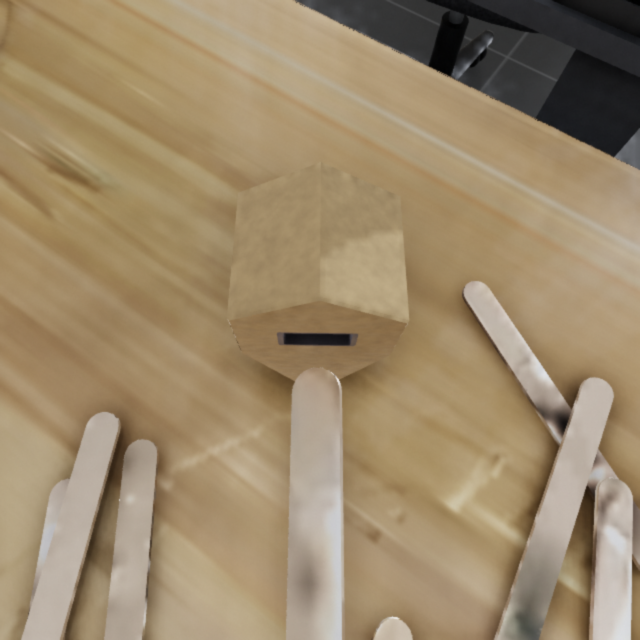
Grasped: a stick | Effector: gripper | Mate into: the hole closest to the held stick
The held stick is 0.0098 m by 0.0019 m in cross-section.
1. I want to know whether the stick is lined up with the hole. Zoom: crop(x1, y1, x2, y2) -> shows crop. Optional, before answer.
crop(190, 270, 500, 580)
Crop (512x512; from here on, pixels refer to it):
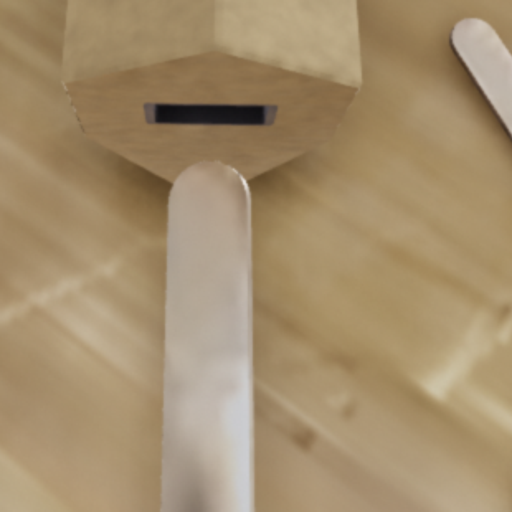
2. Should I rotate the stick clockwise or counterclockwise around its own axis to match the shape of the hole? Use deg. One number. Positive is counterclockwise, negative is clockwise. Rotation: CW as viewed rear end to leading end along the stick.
-19
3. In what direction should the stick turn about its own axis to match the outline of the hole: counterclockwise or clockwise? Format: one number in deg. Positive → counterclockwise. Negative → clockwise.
-19
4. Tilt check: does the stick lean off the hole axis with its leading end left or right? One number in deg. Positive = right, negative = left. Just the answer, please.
0
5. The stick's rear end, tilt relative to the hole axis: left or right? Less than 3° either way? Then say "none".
none
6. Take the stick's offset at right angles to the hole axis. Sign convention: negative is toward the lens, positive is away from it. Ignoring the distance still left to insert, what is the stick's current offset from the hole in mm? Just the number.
-7.0
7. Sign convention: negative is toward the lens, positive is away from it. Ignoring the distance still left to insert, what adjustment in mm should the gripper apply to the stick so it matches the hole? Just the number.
7.0
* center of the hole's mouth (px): (210, 114)
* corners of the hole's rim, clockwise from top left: (152, 104), (269, 106), (264, 124), (154, 122)
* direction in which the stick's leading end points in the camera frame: [0.00, -0.94, 0.33]
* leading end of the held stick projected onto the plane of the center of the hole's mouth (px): (210, 95)
